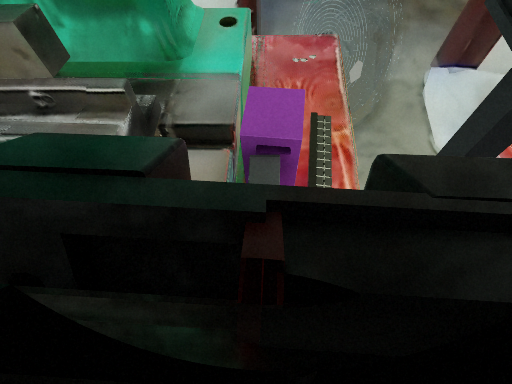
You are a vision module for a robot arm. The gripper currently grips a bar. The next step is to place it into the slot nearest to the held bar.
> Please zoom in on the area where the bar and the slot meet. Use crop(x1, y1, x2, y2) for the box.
crop(230, 100, 330, 200)
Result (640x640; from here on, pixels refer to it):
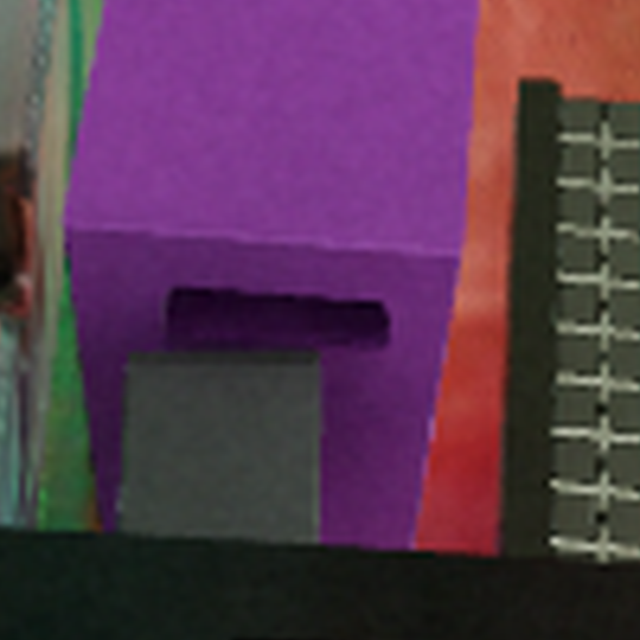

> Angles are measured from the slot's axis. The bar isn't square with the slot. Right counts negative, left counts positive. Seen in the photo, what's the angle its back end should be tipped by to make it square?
5.3°

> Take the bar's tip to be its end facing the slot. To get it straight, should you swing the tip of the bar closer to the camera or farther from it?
farther

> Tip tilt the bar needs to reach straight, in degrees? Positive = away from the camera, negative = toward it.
+13.6°

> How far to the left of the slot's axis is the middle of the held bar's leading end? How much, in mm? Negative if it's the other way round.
4.0

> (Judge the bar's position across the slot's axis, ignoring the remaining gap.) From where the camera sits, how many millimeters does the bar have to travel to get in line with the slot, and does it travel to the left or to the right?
4.0 mm, to the right

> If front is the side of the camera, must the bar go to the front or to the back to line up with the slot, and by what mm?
To the front, 4.3 mm.

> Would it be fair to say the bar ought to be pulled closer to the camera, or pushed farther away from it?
pulled

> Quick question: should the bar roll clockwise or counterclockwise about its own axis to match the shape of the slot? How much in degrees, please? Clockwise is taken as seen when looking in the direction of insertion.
2.2 degrees clockwise

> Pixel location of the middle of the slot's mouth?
(274, 318)

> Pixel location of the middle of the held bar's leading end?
(224, 353)

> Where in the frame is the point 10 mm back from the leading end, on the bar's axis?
(220, 462)

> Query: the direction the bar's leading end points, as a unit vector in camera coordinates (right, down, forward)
[0.04, -0.97, 0.26]

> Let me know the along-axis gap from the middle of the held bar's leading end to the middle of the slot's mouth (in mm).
1.2

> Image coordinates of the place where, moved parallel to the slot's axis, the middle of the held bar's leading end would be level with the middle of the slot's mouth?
(225, 342)
